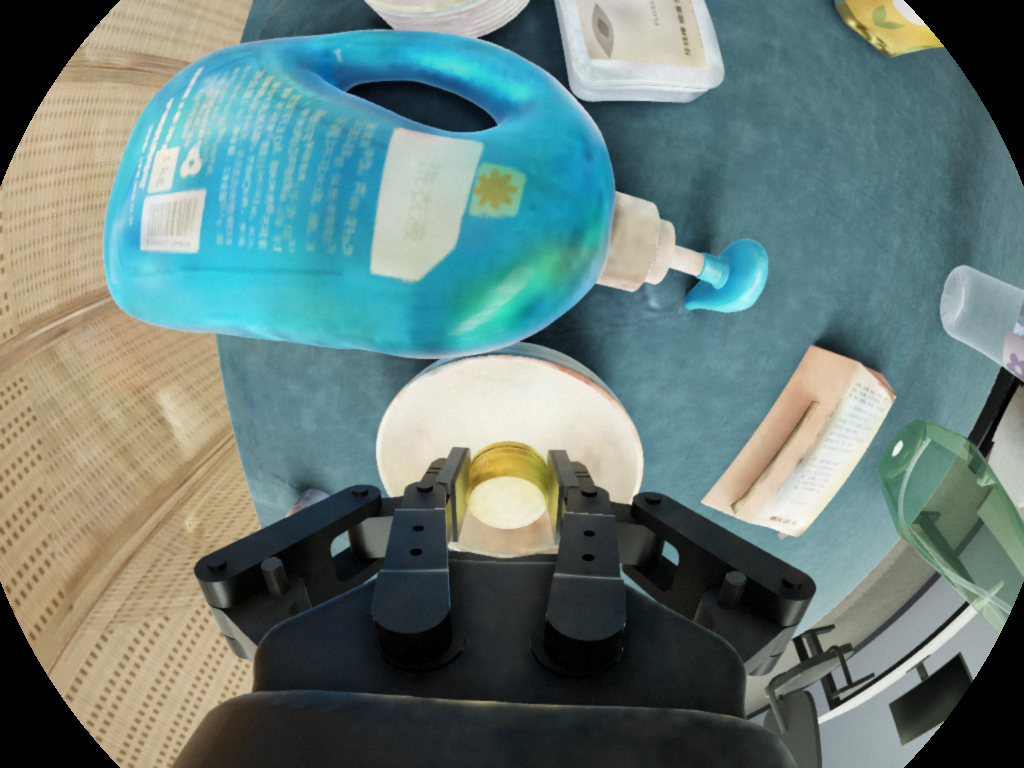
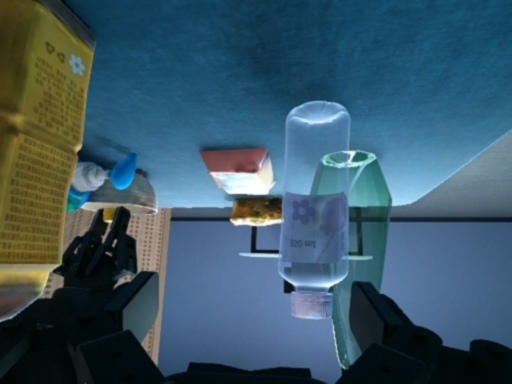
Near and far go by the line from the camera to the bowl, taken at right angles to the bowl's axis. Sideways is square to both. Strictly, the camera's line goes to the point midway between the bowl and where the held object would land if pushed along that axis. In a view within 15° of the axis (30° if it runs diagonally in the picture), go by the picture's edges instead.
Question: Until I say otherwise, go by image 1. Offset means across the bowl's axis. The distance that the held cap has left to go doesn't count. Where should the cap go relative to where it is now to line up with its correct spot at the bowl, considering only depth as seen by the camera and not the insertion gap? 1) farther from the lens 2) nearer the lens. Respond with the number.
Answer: 1

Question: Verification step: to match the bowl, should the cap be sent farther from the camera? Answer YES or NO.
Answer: YES

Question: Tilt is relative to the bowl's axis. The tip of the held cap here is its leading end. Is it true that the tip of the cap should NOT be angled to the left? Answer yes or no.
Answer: yes

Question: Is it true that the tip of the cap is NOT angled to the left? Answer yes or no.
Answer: no

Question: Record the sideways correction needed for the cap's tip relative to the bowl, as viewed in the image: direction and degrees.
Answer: Right, 4.0°
